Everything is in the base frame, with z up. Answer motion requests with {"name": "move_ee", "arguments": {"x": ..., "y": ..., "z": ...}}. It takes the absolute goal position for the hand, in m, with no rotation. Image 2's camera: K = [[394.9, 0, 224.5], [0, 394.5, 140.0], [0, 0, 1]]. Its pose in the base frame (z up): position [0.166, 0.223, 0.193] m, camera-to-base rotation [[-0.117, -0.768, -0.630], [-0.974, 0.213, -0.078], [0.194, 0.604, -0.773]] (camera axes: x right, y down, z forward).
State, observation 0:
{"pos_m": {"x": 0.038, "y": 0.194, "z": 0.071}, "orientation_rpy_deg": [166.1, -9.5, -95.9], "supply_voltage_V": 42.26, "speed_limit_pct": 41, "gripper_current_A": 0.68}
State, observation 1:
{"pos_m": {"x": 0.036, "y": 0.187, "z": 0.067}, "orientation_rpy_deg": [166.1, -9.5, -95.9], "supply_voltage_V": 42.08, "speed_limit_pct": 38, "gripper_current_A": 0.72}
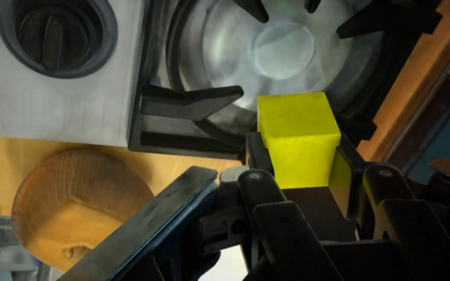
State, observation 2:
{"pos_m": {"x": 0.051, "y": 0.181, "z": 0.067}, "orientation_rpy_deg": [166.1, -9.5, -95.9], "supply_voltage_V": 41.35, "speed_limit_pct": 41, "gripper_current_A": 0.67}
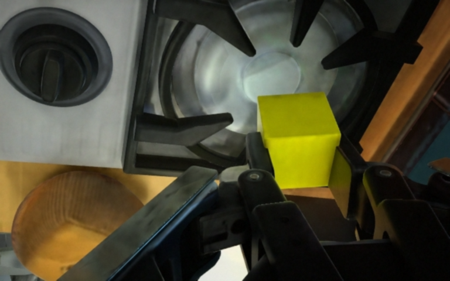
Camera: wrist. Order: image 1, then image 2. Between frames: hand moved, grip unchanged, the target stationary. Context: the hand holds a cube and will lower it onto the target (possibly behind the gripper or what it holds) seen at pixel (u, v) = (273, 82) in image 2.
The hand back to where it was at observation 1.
{"name": "move_ee", "arguments": {"x": 0.036, "y": 0.187, "z": 0.067}}
